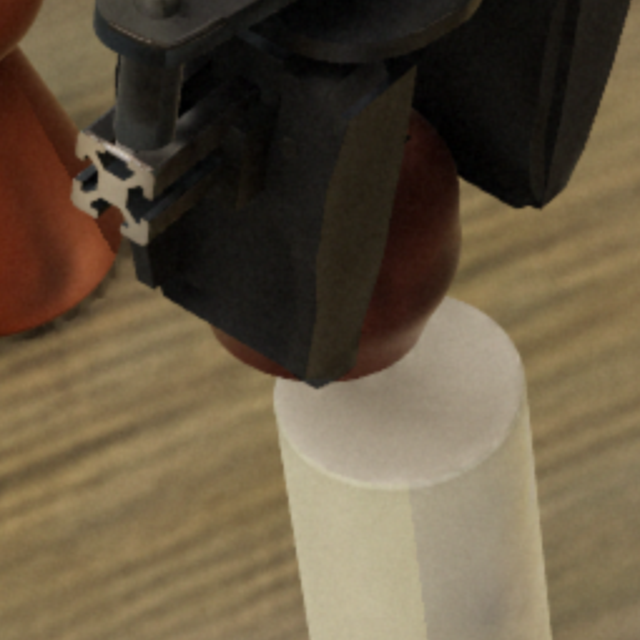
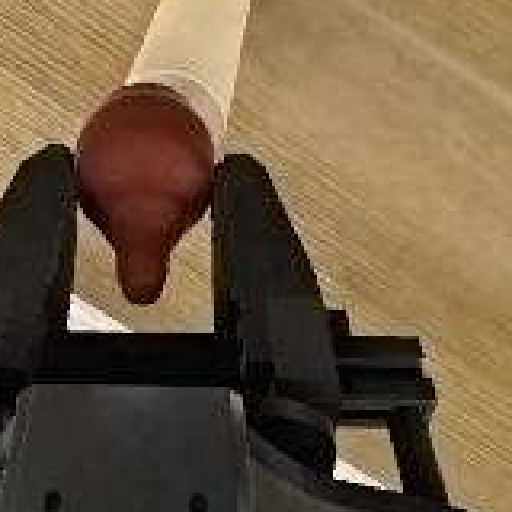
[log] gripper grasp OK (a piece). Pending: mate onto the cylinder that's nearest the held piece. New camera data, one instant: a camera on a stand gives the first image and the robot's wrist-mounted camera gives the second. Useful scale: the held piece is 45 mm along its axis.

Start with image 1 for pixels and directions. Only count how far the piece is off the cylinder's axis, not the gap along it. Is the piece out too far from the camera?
Yes
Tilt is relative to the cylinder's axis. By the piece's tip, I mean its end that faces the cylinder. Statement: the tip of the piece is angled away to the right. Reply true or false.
false
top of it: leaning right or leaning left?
right
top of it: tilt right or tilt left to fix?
left
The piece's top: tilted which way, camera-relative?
Away from the camera.
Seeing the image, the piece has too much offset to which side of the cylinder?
The left
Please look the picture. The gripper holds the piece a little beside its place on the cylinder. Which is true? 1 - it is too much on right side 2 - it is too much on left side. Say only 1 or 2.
2
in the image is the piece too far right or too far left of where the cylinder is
too far left
